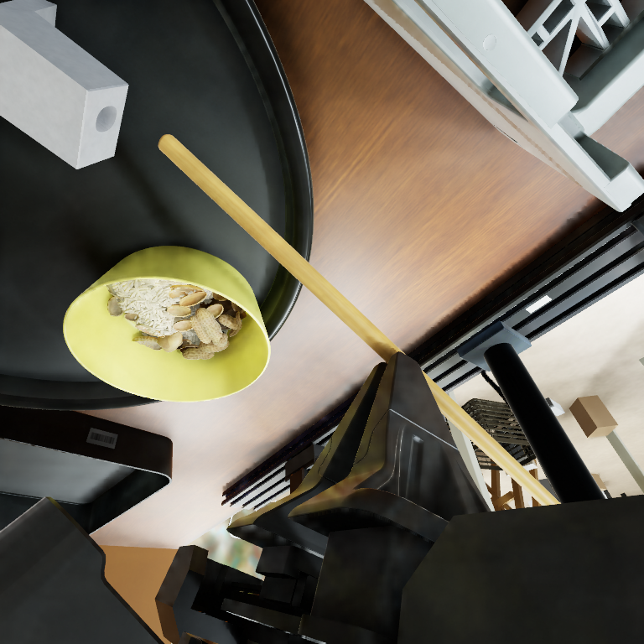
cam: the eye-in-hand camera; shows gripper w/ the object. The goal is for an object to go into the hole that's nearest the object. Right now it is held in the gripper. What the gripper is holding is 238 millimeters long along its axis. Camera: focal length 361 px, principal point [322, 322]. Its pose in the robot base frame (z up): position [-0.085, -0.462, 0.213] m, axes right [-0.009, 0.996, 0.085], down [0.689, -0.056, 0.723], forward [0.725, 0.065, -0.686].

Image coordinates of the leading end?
[163, 140]
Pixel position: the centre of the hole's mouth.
[106, 119]
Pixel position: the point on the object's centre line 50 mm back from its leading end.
[261, 232]
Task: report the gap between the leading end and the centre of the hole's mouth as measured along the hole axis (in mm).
21.8 mm
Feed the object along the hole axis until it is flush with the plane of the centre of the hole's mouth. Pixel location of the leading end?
[112, 101]
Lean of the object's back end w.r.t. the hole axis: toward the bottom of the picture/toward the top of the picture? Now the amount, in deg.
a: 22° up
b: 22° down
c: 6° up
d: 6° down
d
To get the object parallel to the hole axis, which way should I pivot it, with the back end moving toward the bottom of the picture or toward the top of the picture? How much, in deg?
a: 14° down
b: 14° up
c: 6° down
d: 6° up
d
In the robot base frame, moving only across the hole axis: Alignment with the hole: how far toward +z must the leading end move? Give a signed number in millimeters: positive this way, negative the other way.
0.6
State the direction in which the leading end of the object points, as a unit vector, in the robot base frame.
[-0.50, -0.69, -0.52]
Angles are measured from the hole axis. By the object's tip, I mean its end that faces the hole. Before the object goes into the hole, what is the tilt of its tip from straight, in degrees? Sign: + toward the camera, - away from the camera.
-8°
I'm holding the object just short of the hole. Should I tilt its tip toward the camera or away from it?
Toward the camera.
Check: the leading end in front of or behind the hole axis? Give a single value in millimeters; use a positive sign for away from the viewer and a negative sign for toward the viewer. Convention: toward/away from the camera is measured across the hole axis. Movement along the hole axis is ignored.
-2.9
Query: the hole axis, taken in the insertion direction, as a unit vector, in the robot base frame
[-0.52, -0.77, -0.36]
